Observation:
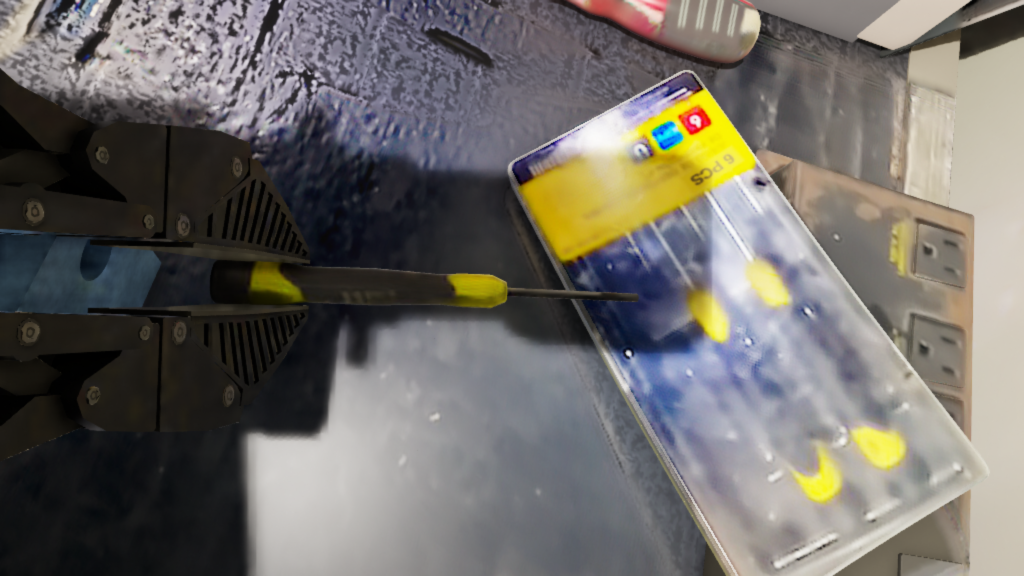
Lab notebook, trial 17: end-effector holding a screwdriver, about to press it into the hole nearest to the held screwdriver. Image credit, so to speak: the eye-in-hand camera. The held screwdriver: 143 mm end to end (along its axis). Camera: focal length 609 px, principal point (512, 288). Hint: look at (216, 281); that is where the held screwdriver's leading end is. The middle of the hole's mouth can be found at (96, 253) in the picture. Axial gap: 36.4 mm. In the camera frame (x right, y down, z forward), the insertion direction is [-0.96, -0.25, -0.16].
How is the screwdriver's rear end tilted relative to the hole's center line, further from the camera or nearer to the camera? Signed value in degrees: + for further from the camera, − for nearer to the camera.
-1
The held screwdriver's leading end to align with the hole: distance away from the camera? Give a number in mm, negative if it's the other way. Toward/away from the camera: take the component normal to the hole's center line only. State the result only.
0
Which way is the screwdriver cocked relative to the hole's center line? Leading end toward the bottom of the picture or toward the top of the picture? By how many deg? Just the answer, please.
12 degrees down
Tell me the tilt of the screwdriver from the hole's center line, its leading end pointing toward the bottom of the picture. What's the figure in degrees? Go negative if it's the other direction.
12
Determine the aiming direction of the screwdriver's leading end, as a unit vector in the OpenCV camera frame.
[-0.99, -0.04, -0.16]
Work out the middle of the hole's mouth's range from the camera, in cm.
23.2 cm
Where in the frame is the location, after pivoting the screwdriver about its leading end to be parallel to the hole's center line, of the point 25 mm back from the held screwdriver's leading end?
(294, 300)
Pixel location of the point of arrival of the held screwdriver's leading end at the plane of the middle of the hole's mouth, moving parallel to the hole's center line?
(96, 252)
